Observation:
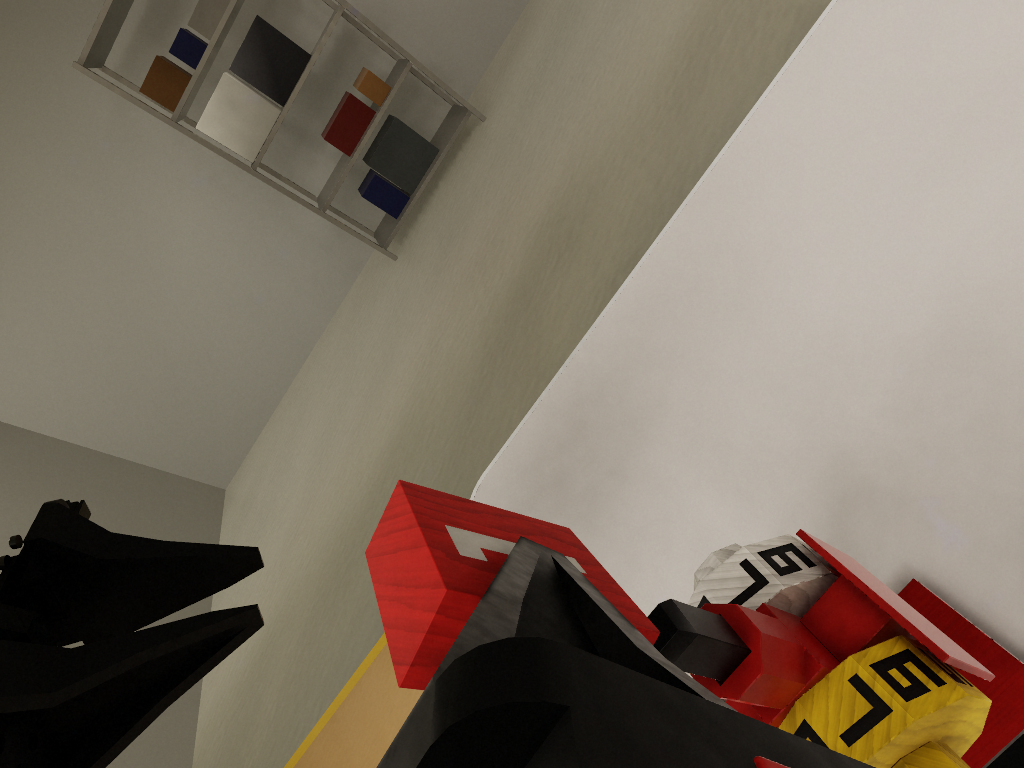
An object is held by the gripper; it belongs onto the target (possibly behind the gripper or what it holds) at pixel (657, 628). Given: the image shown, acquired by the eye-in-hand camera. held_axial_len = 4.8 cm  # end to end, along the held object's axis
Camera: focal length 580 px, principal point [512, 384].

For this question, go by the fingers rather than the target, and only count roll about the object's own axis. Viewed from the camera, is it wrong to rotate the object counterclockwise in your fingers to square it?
Yes
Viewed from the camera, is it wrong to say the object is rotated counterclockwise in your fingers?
No
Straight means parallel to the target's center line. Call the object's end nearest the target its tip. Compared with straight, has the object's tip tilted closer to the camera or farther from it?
Closer to the camera.
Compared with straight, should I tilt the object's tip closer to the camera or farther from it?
Farther from the camera.
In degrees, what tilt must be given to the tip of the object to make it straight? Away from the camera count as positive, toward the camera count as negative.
+7°
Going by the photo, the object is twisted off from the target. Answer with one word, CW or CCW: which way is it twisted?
CCW
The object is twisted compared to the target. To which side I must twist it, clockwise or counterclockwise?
Clockwise
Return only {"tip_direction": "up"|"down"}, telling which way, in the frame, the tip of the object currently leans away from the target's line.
{"tip_direction": "up"}
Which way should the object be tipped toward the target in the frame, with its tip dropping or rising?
dropping
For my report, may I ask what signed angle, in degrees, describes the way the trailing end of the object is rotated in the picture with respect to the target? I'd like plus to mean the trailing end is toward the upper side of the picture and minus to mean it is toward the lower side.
-3°
